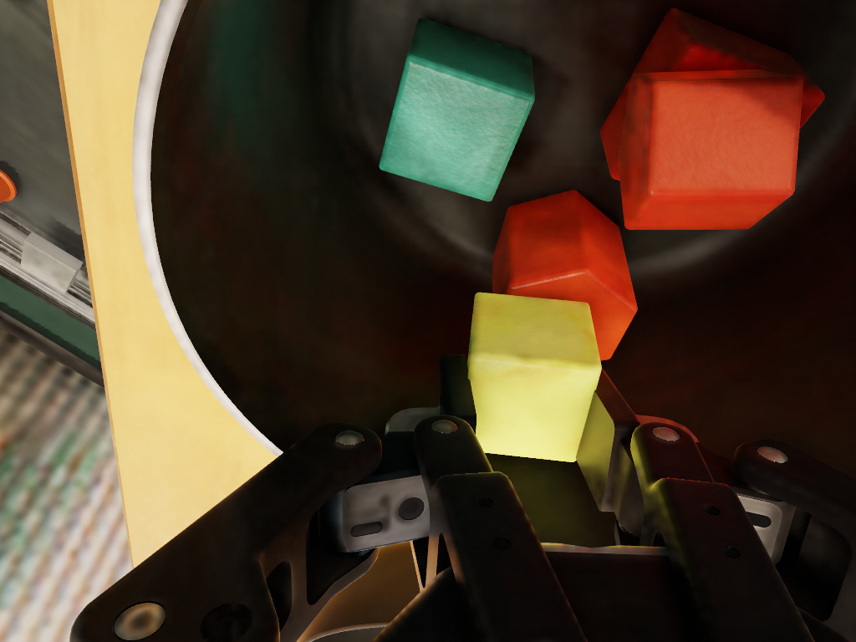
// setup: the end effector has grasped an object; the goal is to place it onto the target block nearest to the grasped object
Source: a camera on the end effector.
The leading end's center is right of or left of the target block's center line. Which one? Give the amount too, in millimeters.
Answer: 11.2 mm left

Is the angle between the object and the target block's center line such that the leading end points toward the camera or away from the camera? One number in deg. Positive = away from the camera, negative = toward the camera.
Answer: 9

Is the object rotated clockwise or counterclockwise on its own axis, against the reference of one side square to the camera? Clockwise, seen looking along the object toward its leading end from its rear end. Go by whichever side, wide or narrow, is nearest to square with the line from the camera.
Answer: Clockwise

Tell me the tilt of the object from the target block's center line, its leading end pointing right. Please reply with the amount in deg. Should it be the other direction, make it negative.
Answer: -1
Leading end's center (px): [523, 343]
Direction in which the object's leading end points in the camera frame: [0.10, -0.58, 0.81]
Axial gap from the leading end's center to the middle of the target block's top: 6.8 mm
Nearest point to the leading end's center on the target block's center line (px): [564, 342]
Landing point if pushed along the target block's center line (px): [523, 326]
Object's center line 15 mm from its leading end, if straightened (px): [525, 384]
